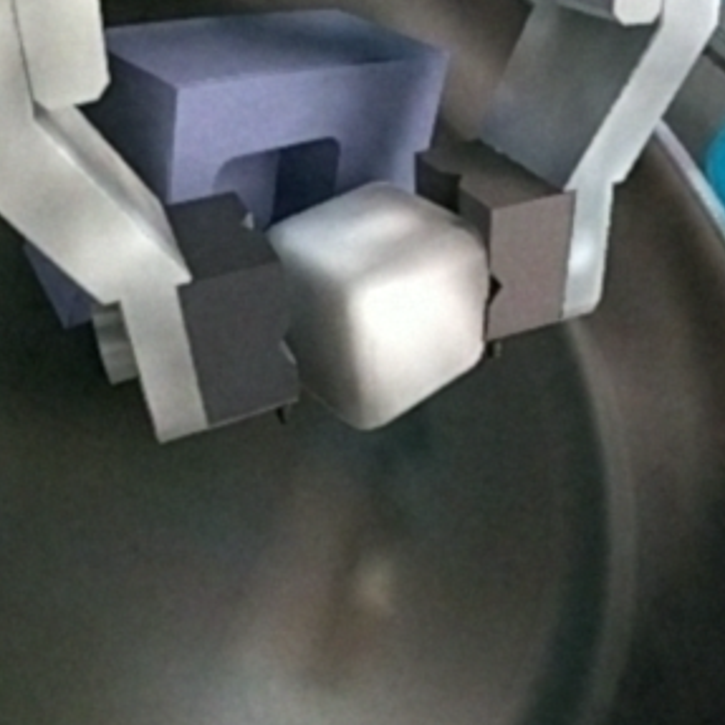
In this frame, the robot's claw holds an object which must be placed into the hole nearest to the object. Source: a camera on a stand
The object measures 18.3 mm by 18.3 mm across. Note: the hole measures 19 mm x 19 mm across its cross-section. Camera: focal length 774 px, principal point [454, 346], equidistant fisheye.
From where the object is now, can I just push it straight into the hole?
Not yet. Swing the object's tail end 7° away from the viewer, pivoting on its leading end. Roll it 10° clockwise, as seen from its tail end. Shift the object 2 mm toward the top of the picture. Then slide it straight in.
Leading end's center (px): [319, 265]
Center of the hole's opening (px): [274, 219]
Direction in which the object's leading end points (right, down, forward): [-0.72, -0.46, 0.52]
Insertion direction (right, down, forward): [-0.76, -0.50, 0.41]
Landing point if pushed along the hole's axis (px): [268, 231]
